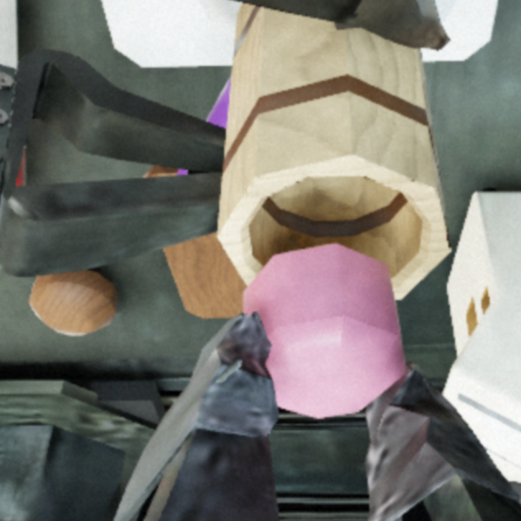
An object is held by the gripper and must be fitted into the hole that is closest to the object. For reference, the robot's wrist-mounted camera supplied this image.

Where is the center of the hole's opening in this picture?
(336, 244)

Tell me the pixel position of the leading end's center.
(319, 279)

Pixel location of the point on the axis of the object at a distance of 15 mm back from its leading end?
(324, 342)

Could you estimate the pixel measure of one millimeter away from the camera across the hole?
3.4

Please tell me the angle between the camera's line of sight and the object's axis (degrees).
49

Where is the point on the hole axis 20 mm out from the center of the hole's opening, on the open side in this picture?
(338, 329)

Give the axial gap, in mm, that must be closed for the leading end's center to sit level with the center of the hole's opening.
5.9 mm

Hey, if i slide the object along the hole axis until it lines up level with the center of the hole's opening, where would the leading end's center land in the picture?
(319, 255)

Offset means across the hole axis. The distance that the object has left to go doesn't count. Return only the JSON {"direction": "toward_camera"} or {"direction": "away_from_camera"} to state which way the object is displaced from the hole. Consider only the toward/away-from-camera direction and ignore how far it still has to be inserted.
{"direction": "away_from_camera"}

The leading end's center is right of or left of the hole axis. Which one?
left

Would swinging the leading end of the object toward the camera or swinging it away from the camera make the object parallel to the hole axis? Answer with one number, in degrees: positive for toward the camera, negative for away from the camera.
3

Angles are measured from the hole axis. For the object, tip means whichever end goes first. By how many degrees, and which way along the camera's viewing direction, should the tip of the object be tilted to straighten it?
3° toward the camera

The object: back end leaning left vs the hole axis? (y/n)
no

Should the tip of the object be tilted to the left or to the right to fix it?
The tip should be tilted to the right.
